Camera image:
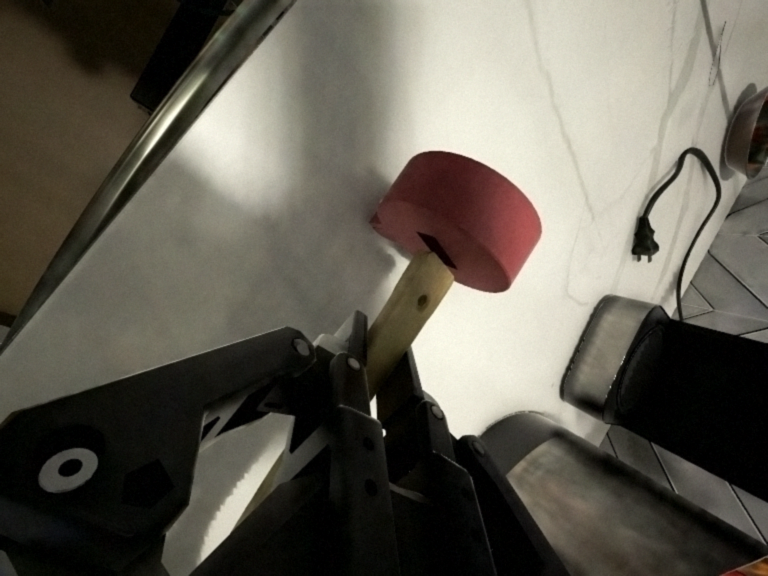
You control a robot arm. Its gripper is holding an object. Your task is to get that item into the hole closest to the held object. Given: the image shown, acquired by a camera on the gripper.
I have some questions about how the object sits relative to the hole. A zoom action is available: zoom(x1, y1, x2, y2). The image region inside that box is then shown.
zoom(340, 190, 560, 410)
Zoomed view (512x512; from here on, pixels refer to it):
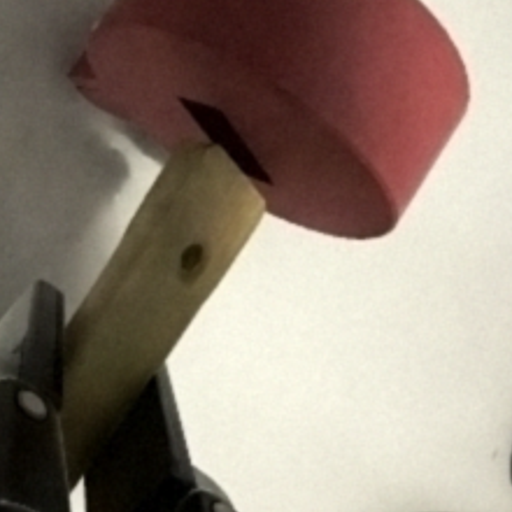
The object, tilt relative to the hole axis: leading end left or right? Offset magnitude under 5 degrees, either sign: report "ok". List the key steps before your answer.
Leading end at (230, 168)
50 mm back along its center line: (92, 389)
If it were straight, that would be at (87, 385)
The difference has a component of 5.3 px right
At about 5.37 px/mm, that's 5.3 / 5.37 = 1.0 mm
Its back end leans asin(1.0 / 50) = 1° that way, so its leading end points left
Answer: ok
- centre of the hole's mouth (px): (228, 143)
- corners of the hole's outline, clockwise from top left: (175, 95), (220, 108), (276, 187), (235, 171)
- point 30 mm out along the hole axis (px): (145, 268)
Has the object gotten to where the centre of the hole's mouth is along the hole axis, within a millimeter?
no
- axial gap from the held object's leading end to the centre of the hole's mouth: 4.6 mm
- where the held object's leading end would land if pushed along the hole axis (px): (243, 149)
